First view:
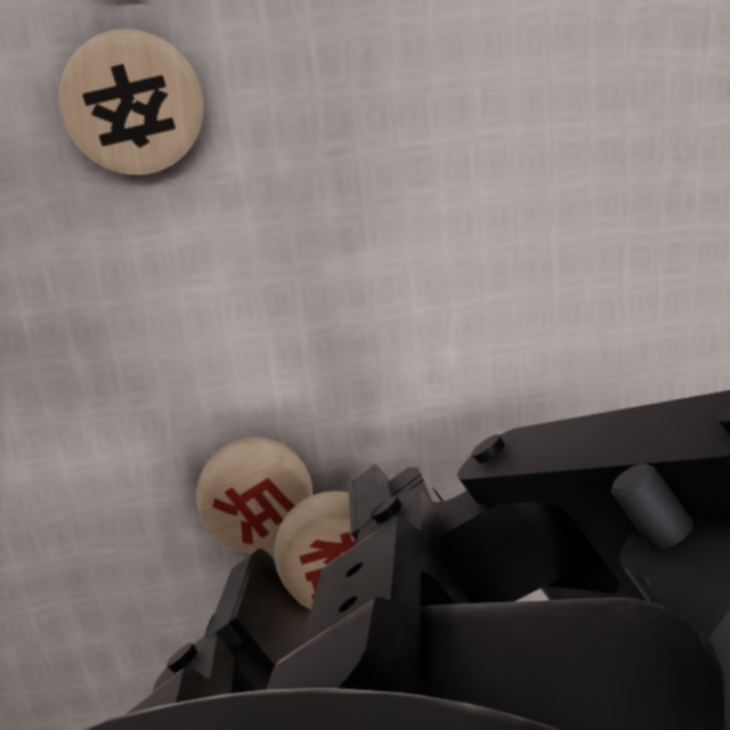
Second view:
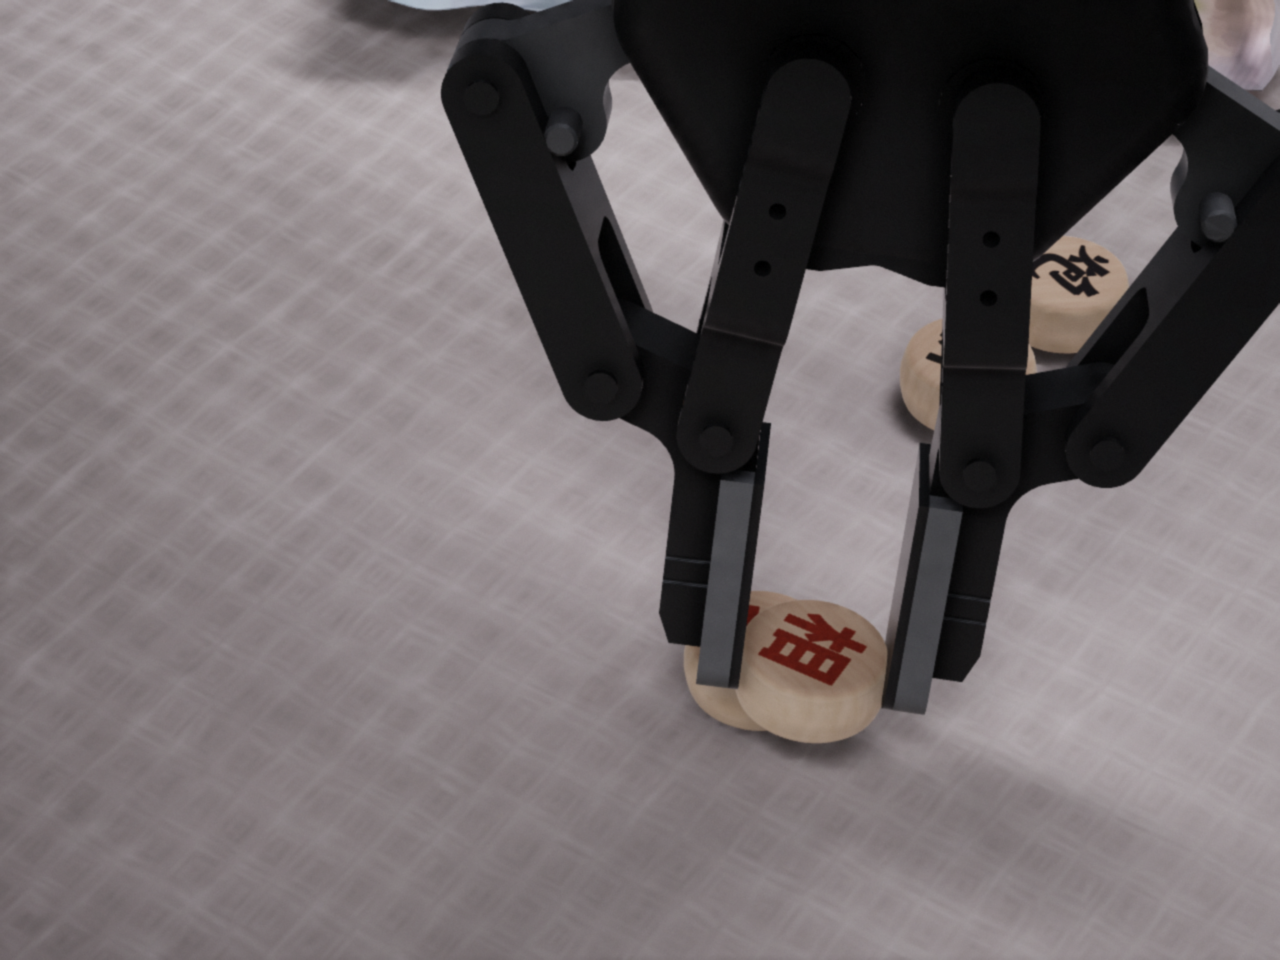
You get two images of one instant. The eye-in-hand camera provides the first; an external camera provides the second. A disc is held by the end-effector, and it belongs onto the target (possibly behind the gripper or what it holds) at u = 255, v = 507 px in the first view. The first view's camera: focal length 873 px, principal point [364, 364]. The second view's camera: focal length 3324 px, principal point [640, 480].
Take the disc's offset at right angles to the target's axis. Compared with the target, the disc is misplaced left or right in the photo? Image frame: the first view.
Right
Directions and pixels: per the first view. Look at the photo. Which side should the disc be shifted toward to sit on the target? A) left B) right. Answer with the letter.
A
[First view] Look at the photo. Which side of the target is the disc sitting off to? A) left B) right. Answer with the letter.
B
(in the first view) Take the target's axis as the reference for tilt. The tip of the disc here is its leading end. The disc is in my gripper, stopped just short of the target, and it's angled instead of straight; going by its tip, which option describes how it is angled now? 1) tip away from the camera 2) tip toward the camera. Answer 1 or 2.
1
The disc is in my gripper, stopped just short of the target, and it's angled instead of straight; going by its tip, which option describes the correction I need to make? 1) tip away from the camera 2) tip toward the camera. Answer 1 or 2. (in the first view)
2
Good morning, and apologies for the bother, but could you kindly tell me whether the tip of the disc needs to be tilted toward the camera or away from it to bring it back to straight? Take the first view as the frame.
Toward
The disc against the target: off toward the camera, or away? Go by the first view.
away
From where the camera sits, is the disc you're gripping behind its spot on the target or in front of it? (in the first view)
Behind
